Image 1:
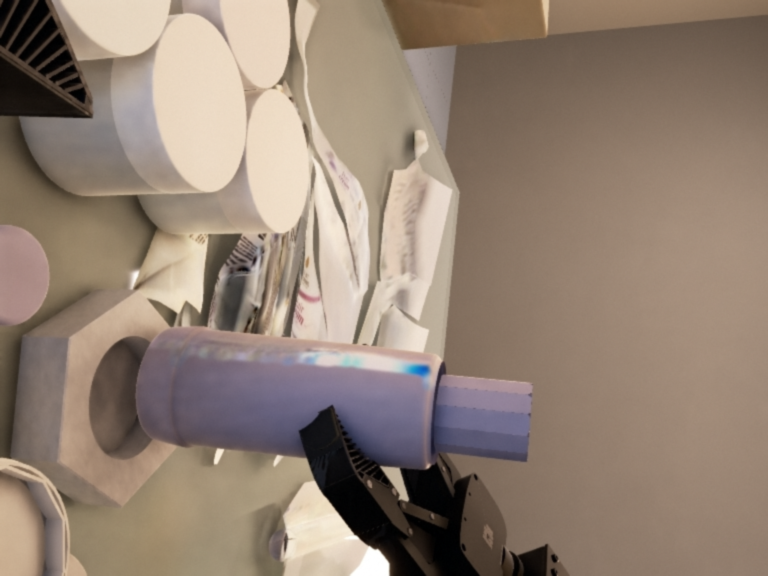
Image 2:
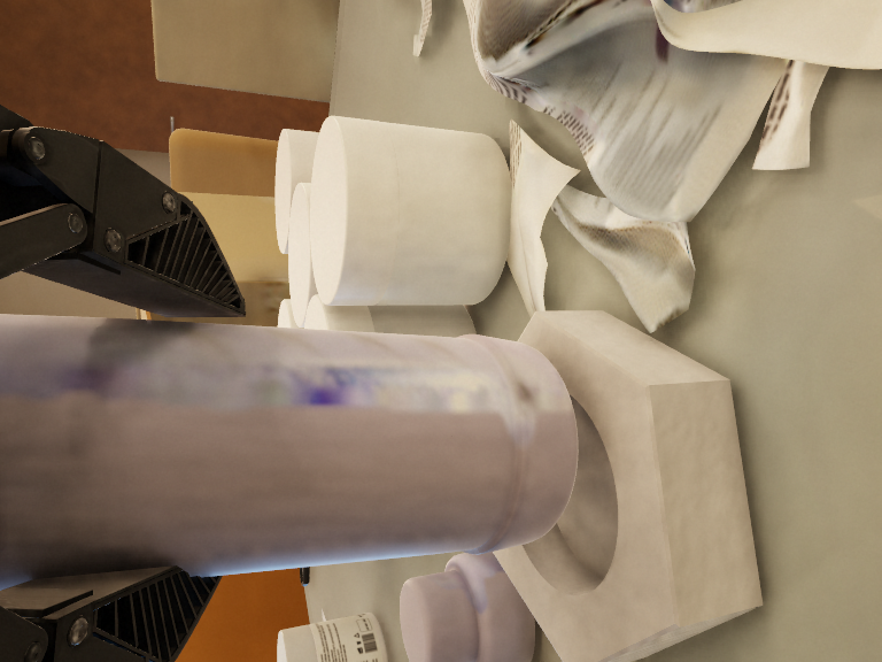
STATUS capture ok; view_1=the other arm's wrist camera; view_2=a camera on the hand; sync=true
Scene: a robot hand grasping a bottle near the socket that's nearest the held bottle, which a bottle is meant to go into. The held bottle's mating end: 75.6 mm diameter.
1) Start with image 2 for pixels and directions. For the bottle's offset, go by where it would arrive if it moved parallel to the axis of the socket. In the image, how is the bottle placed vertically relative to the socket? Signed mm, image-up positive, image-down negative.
+18 mm
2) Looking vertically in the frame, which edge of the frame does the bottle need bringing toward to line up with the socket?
The bottom edge
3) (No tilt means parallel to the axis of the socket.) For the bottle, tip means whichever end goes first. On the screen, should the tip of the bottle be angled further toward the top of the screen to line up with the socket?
Yes
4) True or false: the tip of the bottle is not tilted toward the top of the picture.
True
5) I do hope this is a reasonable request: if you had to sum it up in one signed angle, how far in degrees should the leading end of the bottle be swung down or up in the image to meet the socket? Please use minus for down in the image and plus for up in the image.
+3.5°
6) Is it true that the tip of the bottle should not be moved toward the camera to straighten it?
No
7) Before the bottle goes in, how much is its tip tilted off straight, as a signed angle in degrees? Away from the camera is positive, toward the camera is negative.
+5.9°
